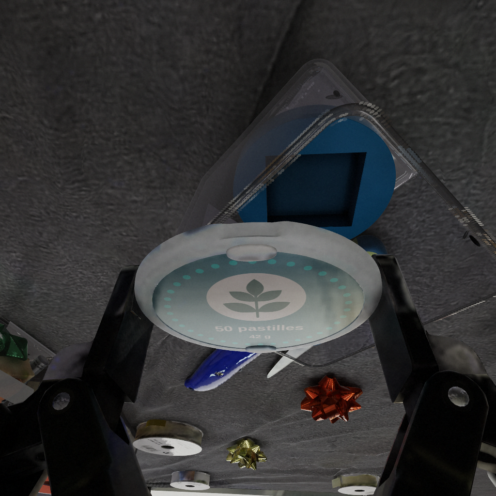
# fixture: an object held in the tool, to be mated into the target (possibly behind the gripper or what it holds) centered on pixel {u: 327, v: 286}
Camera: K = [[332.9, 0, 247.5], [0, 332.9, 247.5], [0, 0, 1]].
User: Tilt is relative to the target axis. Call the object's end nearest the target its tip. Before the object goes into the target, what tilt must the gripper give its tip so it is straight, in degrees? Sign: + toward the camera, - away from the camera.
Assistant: -8.5°
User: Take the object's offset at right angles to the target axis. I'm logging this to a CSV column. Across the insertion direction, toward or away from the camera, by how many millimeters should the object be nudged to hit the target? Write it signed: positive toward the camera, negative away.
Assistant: -11.9
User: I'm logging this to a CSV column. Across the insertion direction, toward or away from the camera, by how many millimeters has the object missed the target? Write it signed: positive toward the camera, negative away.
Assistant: 11.9
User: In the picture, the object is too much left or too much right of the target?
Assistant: Too much left
